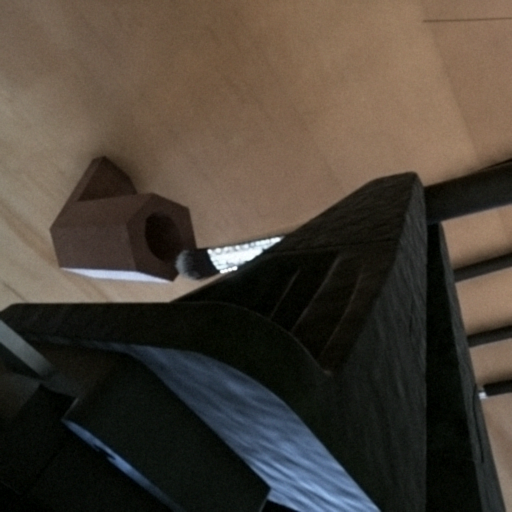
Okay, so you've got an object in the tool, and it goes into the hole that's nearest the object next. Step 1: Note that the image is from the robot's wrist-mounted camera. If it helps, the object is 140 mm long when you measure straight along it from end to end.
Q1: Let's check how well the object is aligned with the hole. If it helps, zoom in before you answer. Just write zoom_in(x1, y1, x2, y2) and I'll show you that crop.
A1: zoom_in(80, 150, 300, 370)
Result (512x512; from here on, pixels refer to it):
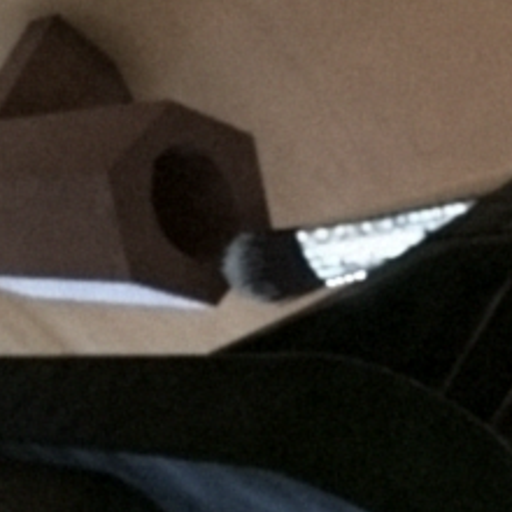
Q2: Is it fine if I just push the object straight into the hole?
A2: Not yet. Swing the object's tail end 11.8° toward the bottom of the picture and 5.4° toward the viewer, pivoting on its leading end. Move the object 9 mm toward the top of the picture and 3 mm toward the viewer. Then slide it straight in.
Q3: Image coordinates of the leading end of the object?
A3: [231, 279]
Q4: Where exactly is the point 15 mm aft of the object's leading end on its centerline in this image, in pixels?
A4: [320, 256]
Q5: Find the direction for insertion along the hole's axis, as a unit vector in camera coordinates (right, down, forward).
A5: [-0.73, -0.01, 0.68]
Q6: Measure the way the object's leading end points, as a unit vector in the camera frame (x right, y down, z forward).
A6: [-0.78, 0.20, 0.60]
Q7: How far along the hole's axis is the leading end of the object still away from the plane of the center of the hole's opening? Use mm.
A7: 4 mm
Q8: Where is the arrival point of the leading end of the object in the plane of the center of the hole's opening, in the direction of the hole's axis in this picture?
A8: [212, 278]
